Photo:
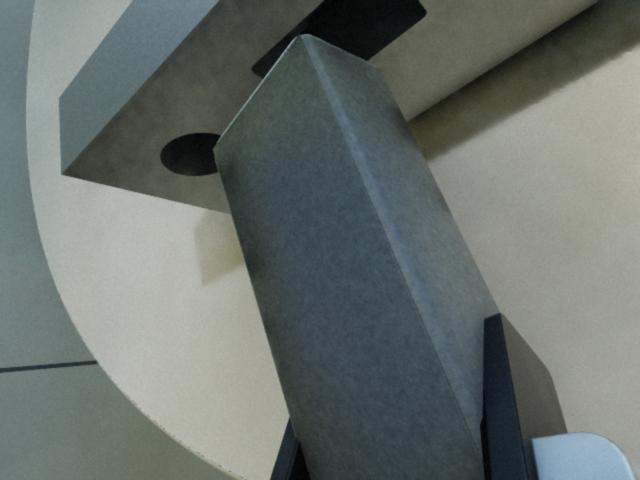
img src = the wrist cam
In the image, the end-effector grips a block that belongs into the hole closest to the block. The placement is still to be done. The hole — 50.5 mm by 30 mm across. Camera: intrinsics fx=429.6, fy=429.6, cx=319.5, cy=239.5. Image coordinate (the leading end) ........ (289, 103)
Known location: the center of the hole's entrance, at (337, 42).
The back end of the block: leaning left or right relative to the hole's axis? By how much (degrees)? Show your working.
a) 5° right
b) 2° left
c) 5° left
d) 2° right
Leading end at (289, 103)
50 mm back along its center line: (346, 250)
If it were straight, that would be at (330, 256)
The difference has a component of 17.2 px right
At about 3.82 px/mm, that's 17.2 / 3.82 = 4.5 mm
Its back end leans asin(4.5 / 50) = 5° that way, so its leading end points left
=> a
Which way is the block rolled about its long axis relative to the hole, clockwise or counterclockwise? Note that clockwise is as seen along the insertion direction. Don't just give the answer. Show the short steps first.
Across its leading end, its midline runs from (250, 149) to (338, 46)
Matched to the hole, that would run from (241, 147) to (347, 51)
So it's rolled about 10° counterclockwise
=> counterclockwise
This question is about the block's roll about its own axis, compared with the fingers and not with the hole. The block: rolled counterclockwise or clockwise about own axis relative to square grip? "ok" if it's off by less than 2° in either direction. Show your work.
Across its leading end, its midline runs from (250, 149) to (338, 46)
Square in the fingers, that would run from (241, 147) to (347, 51)
So it's rolled about 9° counterclockwise
=> counterclockwise
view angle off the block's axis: 52°
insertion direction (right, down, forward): [-0.24, -0.91, 0.35]
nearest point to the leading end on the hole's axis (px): (351, 84)
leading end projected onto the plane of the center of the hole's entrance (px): (278, 60)
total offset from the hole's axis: 19.3 mm
